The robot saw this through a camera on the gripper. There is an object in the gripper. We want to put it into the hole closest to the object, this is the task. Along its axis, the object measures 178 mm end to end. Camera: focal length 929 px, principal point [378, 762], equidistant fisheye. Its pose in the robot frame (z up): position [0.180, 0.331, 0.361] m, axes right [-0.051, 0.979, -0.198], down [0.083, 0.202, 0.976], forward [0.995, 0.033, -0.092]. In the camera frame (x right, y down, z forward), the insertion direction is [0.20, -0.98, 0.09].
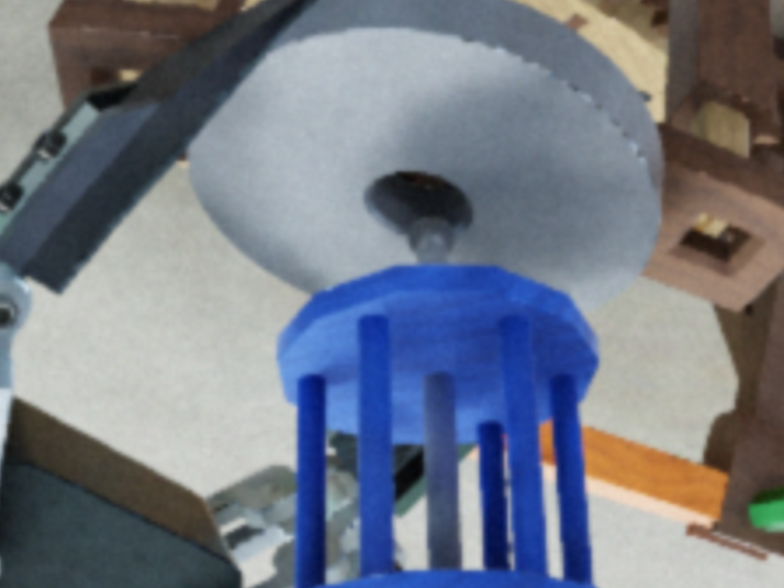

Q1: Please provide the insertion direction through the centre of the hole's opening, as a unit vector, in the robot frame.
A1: [0.00, 0.00, -1.00]
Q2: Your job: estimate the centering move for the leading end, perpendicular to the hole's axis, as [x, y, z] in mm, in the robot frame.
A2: [-2.3, -2.4, 0.0]
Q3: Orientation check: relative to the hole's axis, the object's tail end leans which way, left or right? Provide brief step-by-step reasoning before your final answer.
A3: Leading end at [430, 221]
50 mm back along its center line: [442, 483]
If it were straight, that would be at [370, 477]
The difference has a component of 70.8 px right
At about 6.73 px/mm, that's 70.8 / 6.73 = 10.5 mm
Its tail end leans asin(10.5 / 50) = 12° that way, so its leading end points left
Answer: right
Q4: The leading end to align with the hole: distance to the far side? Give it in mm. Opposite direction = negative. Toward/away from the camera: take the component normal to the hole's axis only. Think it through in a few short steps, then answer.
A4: Leading end at [430, 221], hole at [418, 206]
Gap along the axis ≈ 1.0 mm
Pushed straight in, it lands at [431, 217]
Its miss has a component of 7.6 px to the far side
Scale that way ≈ 3.54 px/mm
Offset = 7.6 / 3.54 = 2.1 mm
Answer: -2.1
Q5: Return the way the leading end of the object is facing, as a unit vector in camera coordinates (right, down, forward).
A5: [-0.01, -1.00, 0.09]
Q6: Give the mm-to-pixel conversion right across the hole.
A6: 6.0
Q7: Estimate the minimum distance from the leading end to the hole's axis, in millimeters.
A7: 3.3 mm
